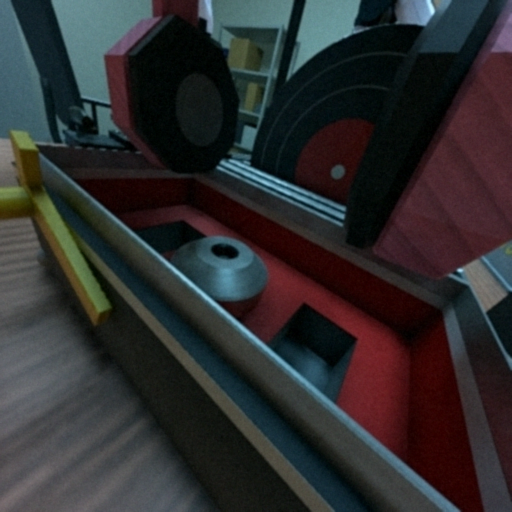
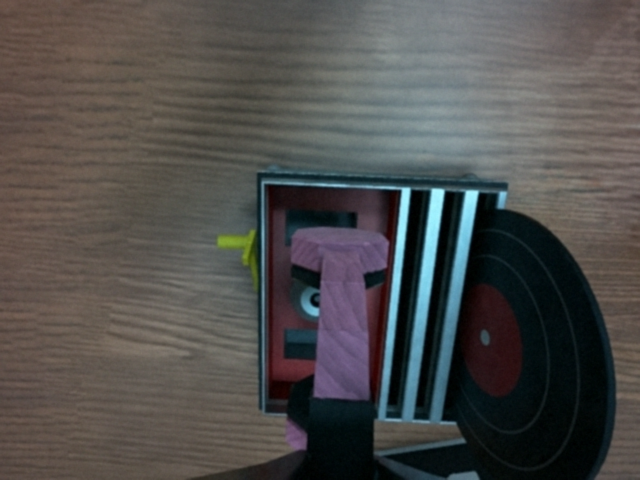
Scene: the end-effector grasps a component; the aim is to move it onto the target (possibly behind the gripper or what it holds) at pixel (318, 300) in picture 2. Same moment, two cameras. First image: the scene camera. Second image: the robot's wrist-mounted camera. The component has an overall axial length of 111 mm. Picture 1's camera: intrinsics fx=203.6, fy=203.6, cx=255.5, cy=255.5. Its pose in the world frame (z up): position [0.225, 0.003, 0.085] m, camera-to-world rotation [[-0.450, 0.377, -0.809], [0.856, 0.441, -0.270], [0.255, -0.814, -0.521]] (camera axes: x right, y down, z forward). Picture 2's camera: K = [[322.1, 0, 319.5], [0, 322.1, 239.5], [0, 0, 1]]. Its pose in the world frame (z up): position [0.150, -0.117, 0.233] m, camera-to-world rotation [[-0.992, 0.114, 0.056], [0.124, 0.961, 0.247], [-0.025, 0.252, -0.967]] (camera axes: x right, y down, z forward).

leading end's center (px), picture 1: [258, 197]
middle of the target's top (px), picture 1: [225, 251]
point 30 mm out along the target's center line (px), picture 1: [242, 168]
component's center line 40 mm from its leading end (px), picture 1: [288, 44]
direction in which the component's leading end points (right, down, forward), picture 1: [-0.19, 0.85, 0.50]
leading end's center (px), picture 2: [333, 320]
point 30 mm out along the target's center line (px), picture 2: [316, 324]
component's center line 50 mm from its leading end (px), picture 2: [334, 369]
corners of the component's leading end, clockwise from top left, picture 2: [319, 226], [358, 228], [346, 404], [311, 402]
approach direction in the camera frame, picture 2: [0.03, -0.25, 0.97]
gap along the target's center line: 20.9 mm
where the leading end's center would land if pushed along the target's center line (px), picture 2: [333, 304]
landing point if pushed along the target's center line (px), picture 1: [245, 246]
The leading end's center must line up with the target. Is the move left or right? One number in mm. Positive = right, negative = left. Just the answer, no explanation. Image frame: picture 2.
-9.6
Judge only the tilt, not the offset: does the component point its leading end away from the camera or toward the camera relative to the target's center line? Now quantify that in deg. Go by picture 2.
away, 5°
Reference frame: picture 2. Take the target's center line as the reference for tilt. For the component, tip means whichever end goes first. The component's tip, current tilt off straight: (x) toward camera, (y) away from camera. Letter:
y
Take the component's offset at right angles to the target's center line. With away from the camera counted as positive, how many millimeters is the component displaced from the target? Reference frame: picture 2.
2.3 mm
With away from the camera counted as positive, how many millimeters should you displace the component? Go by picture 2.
-2.3 mm
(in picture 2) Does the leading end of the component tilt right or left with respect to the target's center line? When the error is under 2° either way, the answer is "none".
none
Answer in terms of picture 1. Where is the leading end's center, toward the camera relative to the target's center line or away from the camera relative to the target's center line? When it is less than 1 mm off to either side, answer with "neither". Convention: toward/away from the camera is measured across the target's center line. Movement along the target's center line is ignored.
away
